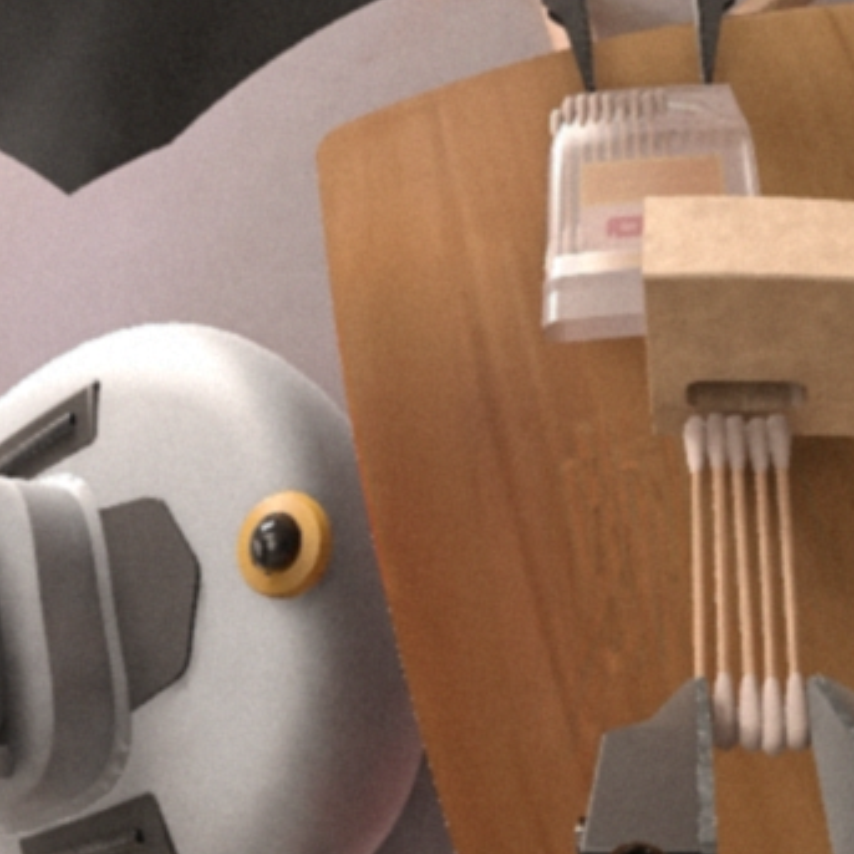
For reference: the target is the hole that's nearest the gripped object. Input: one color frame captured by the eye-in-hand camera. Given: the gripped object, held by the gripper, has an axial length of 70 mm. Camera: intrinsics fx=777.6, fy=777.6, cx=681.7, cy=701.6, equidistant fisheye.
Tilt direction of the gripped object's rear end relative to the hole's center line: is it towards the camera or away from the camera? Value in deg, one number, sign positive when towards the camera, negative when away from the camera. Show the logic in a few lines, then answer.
If it were straight, the gripped object would be seen about 51° from end-on
It's seen about 52° from end-on
Its rear end leans 52 - 51 = 1° away from the camera, so its leading end points towards the camera
Answer: -1

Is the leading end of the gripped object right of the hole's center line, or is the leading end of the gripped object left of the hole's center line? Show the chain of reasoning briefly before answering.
Leading end at [737, 416], hole at [746, 396]
Gap along the axis ≈ 1.0 mm
Pushed straight in, it lands at [737, 412]
Its miss has a component of 10.2 px left
Scale that way ≈ 5.0 px/mm
Offset = 10.2 / 5.0 = 2.0 mm
Answer: left

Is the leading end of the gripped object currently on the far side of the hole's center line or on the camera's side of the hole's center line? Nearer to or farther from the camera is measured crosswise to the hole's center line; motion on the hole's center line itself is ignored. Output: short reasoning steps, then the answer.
Leading end at [737, 416], hole at [746, 396]
Gap along the axis ≈ 1.0 mm
Pushed straight in, it lands at [737, 412]
Its miss has a component of 15.6 px away from the camera
Scale that way ≈ 3.14 px/mm
Offset = 15.6 / 3.14 = 5.0 mm
Answer: far side
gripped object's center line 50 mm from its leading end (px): [748, 644]
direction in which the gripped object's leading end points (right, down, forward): [-0.01, -0.96, 0.30]
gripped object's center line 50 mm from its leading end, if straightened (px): [750, 642]
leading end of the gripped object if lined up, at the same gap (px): [746, 399]
